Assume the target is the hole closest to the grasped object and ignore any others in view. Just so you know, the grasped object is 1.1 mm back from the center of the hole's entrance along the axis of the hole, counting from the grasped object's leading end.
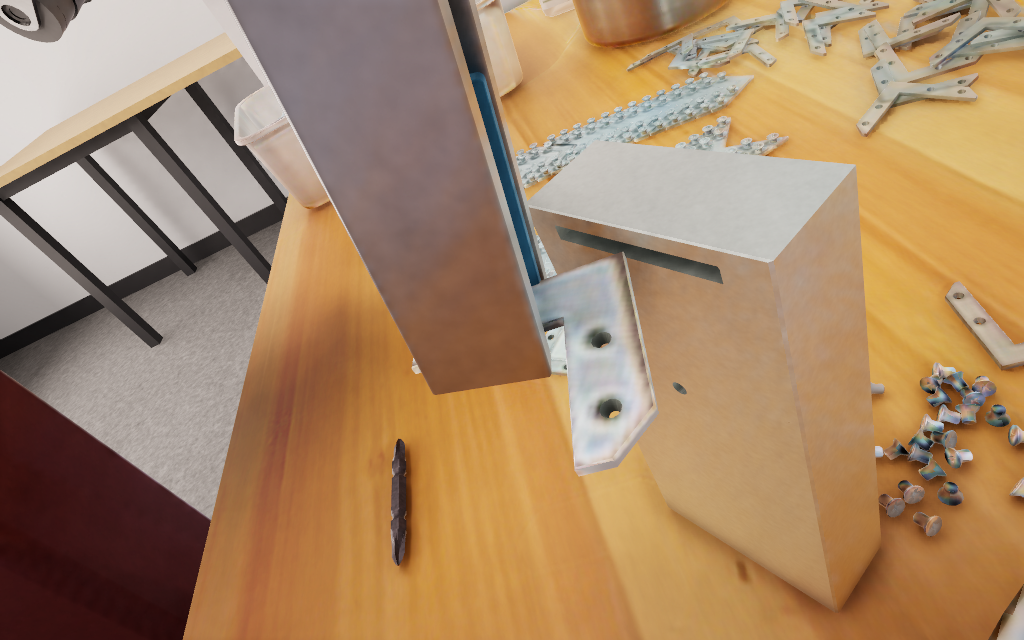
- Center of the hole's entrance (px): (628, 251)
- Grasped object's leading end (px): (624, 254)
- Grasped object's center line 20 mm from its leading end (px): (559, 326)
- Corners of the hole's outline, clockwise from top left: (554, 225), (719, 266), (723, 284), (560, 239)
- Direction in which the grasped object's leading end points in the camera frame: [0.65, -0.69, 0.31]
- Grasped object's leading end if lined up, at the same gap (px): (625, 254)
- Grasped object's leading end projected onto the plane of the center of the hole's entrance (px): (628, 250)
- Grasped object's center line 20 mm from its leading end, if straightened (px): (556, 323)

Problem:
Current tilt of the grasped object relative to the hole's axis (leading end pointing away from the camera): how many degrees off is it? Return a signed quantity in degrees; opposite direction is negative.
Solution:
0

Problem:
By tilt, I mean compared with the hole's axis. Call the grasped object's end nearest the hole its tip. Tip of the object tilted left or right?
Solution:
Left
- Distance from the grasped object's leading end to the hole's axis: 0 mm
